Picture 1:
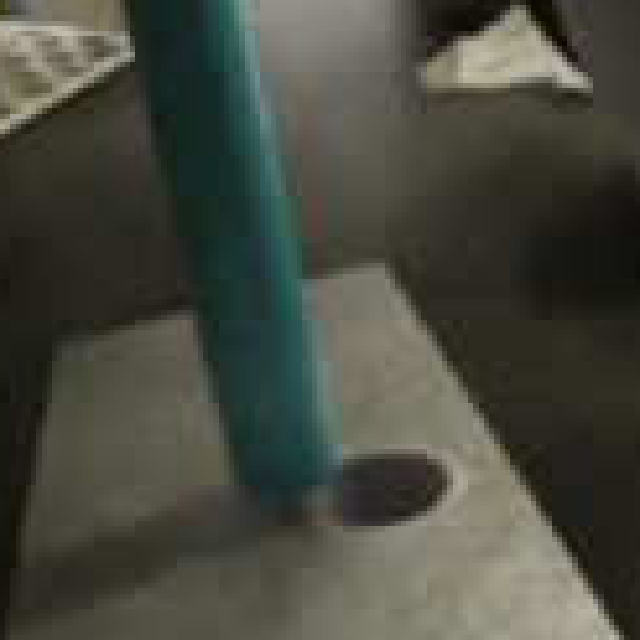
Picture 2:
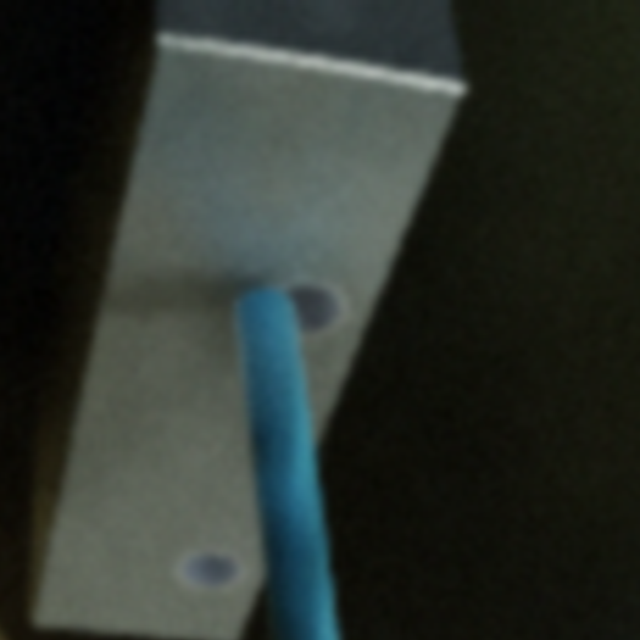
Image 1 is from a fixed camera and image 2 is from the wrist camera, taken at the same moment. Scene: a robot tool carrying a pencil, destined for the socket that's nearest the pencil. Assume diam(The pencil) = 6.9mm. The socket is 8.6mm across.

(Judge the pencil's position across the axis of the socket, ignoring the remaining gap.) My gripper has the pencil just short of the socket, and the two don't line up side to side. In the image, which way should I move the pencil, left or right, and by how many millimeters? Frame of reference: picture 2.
Right, 4.8 mm
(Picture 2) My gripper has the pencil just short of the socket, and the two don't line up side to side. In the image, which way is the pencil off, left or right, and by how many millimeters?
Left, 4.8 mm
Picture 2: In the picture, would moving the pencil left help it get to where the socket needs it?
No
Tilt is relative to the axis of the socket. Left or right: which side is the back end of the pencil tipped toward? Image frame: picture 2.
Right
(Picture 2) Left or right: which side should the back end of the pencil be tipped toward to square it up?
Left
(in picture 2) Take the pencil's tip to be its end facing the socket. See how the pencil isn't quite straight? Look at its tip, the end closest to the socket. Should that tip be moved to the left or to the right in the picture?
Right
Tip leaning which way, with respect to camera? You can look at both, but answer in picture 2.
Toward the camera.
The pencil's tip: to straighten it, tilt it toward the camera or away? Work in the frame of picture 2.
Away, by 5°.
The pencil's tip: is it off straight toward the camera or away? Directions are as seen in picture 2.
Toward, by 5°.
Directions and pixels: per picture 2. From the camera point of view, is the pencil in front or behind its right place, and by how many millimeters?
In front, 3.0 mm
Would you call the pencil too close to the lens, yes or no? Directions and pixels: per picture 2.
Yes
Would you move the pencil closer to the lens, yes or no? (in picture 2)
No
